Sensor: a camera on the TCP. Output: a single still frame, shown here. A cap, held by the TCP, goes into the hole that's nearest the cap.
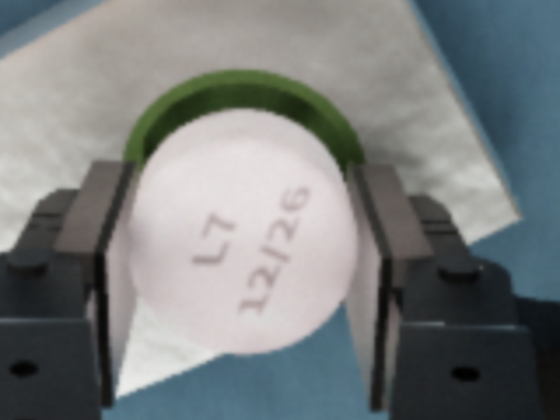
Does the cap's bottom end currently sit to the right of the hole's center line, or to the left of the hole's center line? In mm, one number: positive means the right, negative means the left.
0
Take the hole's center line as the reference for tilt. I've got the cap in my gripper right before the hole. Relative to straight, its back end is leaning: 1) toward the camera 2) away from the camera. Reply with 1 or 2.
1
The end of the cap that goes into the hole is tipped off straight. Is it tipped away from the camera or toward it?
away
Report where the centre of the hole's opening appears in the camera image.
[243, 183]
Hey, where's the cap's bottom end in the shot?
[241, 212]
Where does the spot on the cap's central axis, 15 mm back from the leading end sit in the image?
[243, 245]
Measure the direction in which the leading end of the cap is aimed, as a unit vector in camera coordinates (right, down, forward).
[-0.05, -0.06, 1.00]
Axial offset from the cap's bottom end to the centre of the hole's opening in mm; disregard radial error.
8 mm
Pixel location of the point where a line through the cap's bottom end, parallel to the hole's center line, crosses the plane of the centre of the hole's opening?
[244, 185]
